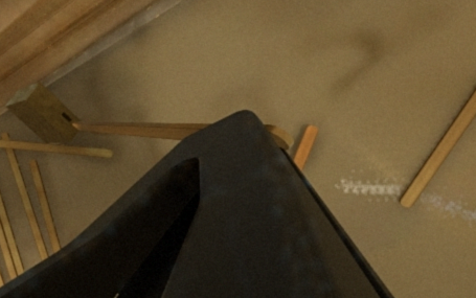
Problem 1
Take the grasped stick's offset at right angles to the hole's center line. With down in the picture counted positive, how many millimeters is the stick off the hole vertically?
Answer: 4.7 mm
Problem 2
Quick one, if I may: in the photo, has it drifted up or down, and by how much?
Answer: Down, 4.7 mm
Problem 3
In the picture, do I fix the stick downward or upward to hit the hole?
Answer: Fix it upward in the picture.
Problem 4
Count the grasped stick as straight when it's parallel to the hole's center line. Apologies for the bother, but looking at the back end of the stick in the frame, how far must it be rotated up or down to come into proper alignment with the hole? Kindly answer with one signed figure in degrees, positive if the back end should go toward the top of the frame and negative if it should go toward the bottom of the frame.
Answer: +2°
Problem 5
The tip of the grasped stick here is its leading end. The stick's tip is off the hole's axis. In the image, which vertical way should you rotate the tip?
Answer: Down
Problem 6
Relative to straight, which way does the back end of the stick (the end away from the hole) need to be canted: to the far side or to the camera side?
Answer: Far side
